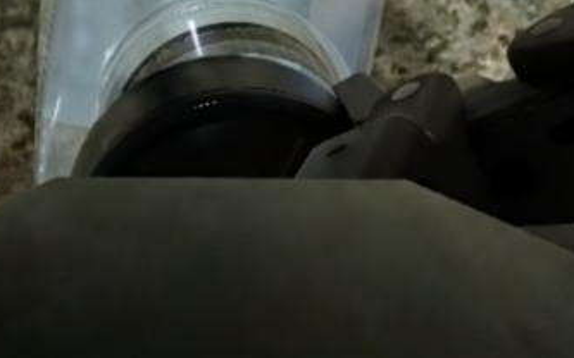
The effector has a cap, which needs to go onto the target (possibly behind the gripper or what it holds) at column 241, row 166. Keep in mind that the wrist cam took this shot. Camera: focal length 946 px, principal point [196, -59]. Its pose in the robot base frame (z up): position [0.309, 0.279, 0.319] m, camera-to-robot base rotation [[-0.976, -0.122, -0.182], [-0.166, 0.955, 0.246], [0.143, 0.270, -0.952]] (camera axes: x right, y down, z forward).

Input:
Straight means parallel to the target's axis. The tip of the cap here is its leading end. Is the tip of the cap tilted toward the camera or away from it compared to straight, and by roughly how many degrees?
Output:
Away from the camera, 4°
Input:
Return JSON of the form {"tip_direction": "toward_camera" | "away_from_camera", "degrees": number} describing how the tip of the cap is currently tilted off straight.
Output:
{"tip_direction": "away_from_camera", "degrees": 4}
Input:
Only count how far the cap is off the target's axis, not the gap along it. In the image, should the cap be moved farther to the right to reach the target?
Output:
Yes
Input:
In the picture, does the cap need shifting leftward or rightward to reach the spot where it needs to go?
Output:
It needs shifting rightward.
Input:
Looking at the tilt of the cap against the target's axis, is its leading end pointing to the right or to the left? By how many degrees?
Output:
1° right
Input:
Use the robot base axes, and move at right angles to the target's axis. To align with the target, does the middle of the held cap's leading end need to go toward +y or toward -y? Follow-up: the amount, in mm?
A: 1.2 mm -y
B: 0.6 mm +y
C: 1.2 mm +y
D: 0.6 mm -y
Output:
A
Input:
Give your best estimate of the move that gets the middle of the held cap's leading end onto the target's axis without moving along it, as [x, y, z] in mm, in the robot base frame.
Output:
[-5.3, -1.2, 0.0]
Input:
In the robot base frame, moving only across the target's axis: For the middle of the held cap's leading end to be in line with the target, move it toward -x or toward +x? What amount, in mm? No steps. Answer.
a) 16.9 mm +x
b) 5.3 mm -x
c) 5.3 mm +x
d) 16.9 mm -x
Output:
b
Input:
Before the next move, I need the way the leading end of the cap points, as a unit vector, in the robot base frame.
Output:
[-0.05, 0.06, -1.00]
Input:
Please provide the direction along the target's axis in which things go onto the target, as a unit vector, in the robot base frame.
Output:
[0.00, 0.00, -1.00]
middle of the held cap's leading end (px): [222, 200]
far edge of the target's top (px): [276, 270]
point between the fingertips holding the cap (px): [227, 206]
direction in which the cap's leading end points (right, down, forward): [-0.11, -0.21, 0.97]
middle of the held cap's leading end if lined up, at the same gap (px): [252, 196]
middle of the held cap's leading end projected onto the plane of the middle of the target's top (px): [212, 170]
